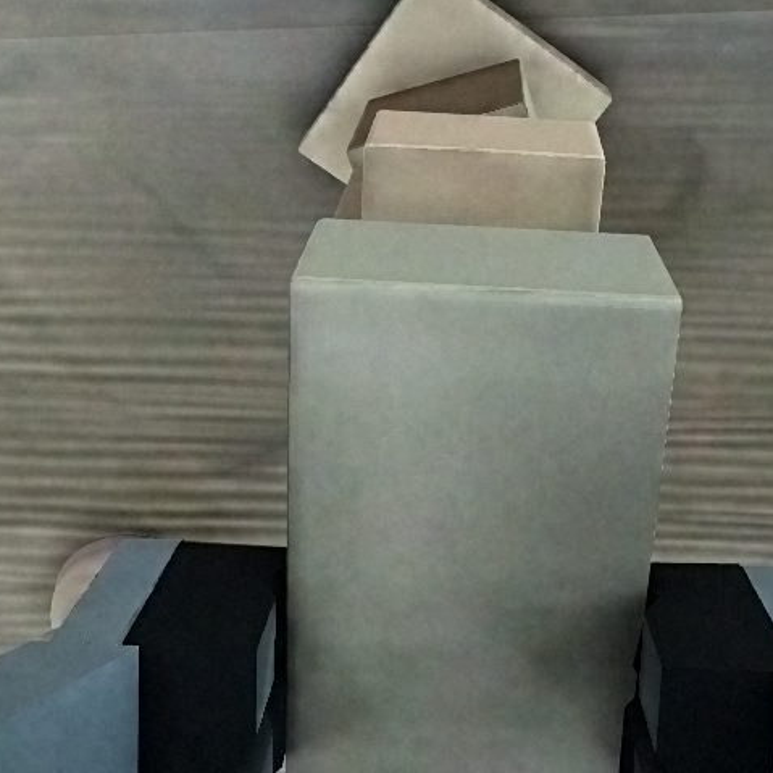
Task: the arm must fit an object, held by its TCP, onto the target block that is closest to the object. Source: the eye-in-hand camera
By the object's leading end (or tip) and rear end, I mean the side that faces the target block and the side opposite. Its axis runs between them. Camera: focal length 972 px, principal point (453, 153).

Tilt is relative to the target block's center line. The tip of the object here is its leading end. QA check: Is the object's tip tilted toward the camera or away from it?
The tip is tilted 3.9° away from the camera.

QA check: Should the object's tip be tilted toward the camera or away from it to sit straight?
The tip should be tilted 3.9° toward the camera.

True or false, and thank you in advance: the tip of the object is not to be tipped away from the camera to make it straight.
True

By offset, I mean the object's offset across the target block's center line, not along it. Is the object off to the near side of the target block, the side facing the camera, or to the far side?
near

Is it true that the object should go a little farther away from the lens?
Yes

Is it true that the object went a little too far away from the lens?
No
